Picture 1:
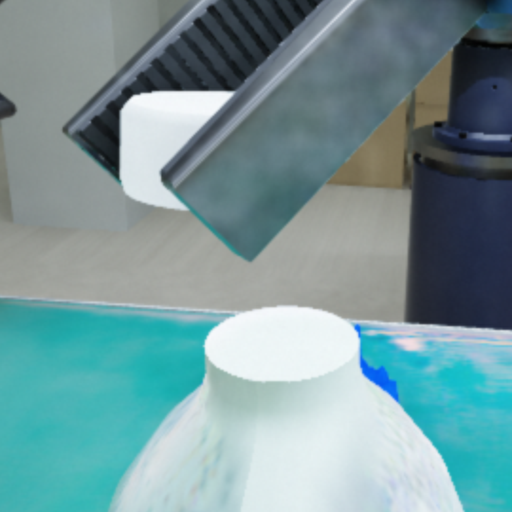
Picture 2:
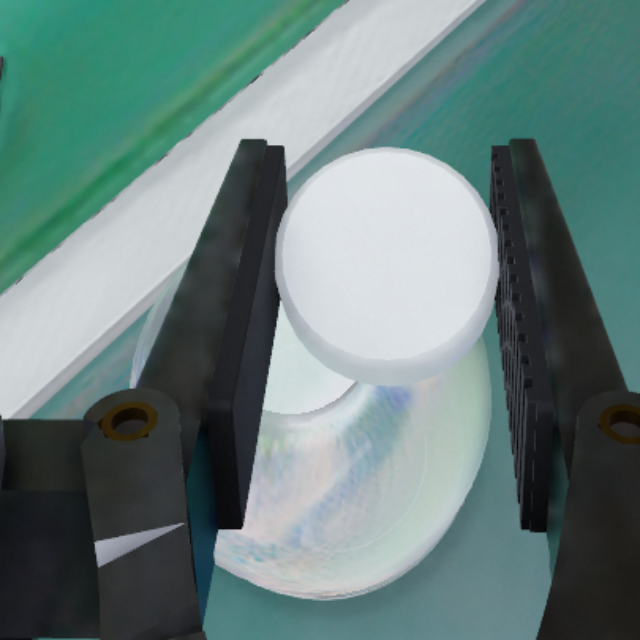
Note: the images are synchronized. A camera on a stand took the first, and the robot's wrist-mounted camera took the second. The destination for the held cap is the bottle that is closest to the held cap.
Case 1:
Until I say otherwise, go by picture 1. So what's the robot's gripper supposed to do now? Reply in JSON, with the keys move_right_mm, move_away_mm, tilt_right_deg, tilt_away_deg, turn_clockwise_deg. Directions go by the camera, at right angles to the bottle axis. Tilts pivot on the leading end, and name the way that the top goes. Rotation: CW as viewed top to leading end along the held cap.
{"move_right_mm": 12.3, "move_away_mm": -14.5, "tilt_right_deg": -2, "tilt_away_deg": -2, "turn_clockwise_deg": 0}
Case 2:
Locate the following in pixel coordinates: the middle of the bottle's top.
(283, 340)
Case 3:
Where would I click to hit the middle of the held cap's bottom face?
(217, 186)
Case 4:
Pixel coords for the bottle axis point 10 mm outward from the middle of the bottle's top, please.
(283, 294)
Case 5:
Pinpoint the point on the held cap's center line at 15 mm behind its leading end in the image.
(218, 112)
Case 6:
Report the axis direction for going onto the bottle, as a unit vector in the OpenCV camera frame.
[-0.06, 0.95, 0.31]
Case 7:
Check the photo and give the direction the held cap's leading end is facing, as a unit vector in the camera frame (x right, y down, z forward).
[-0.08, 0.96, 0.27]
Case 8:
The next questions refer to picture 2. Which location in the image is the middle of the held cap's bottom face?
(388, 275)
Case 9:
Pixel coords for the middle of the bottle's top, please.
(293, 330)
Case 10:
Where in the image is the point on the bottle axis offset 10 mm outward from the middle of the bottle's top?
(287, 319)
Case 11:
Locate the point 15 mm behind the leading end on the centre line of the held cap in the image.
(386, 255)
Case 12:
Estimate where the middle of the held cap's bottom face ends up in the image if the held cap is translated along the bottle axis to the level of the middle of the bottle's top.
(393, 313)
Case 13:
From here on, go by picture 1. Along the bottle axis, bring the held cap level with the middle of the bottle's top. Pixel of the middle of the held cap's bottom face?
(221, 310)
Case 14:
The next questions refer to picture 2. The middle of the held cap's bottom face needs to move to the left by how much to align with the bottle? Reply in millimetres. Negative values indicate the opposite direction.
18.8
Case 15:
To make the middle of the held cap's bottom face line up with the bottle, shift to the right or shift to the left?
left
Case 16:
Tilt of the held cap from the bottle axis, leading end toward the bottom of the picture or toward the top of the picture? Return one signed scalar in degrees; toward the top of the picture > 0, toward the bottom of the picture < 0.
3
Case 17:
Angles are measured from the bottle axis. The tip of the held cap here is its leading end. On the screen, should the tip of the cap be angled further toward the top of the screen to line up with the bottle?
No
